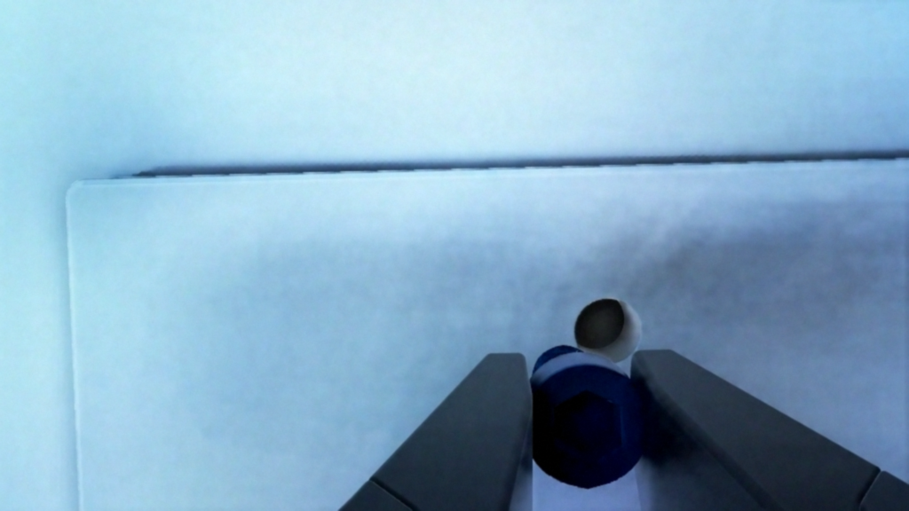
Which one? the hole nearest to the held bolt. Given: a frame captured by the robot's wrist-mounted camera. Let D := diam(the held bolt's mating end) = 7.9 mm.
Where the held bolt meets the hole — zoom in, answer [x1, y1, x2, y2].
[350, 160, 680, 490]
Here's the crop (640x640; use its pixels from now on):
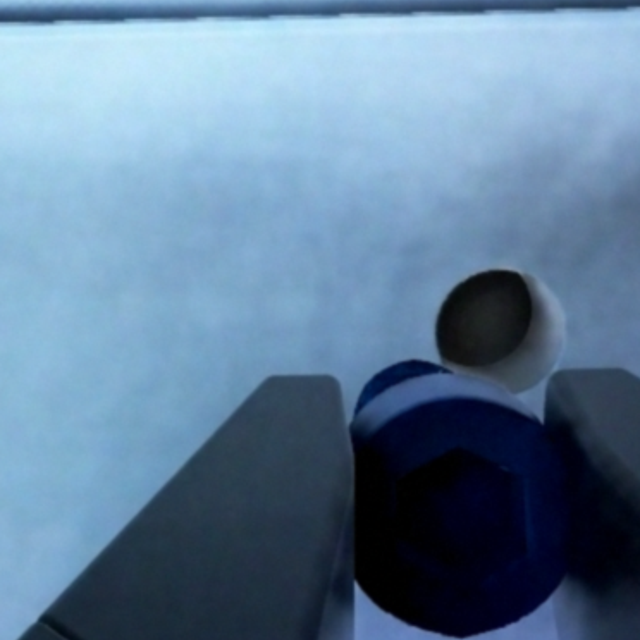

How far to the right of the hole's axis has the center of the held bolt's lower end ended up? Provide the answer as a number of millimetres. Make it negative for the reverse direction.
-8

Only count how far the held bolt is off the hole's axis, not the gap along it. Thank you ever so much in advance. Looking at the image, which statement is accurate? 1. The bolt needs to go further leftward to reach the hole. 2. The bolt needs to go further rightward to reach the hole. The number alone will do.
2

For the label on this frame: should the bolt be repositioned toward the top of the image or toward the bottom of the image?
Top

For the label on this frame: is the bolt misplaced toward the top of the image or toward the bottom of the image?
Bottom

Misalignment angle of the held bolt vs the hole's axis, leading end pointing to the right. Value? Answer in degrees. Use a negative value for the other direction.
1.0

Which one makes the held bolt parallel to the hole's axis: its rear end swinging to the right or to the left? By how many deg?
Right, 1.0°
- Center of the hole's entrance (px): (500, 332)
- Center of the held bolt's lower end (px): (414, 419)
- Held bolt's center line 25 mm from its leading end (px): (454, 505)
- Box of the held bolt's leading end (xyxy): [352, 358, 476, 481]
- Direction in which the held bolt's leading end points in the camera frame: [0.02, -0.06, 1.00]
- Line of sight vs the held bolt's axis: 11.2°
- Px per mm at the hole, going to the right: 14.0

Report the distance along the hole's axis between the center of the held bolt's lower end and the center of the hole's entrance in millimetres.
Can't tell exactly when looking along the axis: about 5 to 20 mm. A side view would settle it.
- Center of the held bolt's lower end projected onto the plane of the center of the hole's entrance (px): (394, 385)
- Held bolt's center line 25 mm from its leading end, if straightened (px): (462, 502)
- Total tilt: 1.1°
